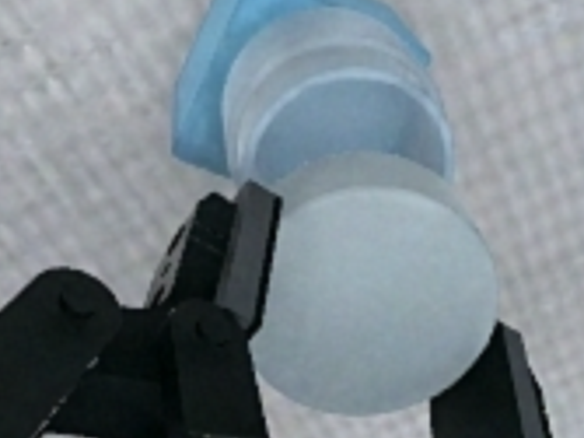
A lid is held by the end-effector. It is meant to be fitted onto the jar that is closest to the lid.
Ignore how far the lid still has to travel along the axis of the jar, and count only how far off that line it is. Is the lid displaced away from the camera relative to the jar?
Yes

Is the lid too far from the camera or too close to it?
Too far from the camera, by 15.1 mm.

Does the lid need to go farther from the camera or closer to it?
Closer to the camera, by 15.1 mm.

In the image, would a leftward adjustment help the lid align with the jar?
No

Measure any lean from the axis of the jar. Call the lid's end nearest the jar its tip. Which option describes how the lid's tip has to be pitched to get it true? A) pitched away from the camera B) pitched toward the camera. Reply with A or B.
B

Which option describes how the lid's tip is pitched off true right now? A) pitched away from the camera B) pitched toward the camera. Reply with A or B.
A

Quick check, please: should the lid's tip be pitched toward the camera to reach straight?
Yes

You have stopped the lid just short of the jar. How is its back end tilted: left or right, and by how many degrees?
Left, 3.4°

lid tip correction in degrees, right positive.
-3.4
